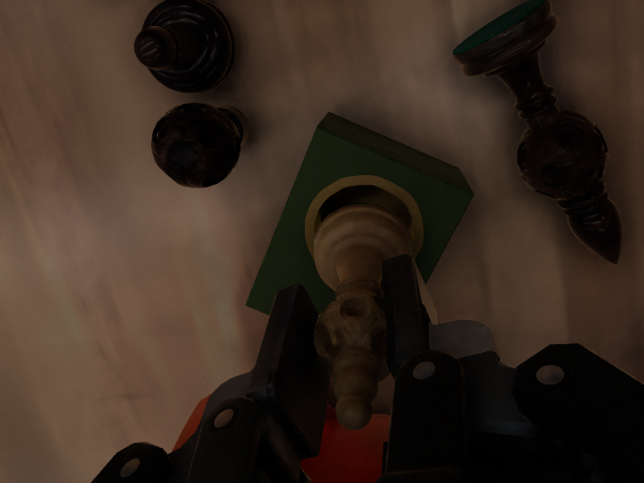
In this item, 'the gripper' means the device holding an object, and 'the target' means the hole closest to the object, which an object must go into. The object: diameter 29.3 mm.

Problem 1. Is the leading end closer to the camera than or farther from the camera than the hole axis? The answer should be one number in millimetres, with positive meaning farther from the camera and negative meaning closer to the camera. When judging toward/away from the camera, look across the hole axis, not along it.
2.9

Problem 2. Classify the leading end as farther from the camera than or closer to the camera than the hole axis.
Farther

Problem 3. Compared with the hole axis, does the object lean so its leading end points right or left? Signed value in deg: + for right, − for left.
-1

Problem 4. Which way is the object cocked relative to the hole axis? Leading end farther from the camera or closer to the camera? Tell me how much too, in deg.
Closer, 9 deg

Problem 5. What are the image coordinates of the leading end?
[362, 245]

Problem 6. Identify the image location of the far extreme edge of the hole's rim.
[358, 277]

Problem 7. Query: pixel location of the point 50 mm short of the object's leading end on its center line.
[354, 357]

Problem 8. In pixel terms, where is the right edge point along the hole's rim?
[413, 238]

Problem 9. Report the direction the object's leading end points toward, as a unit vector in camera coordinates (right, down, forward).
[0.10, -0.49, 0.86]

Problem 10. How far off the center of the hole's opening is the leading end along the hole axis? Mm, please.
3.4 mm

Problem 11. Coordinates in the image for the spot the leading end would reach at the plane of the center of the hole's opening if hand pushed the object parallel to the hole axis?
[363, 241]

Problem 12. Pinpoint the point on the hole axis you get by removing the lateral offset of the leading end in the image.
[362, 236]

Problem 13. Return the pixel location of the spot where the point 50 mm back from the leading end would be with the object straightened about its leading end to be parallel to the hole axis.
[353, 326]
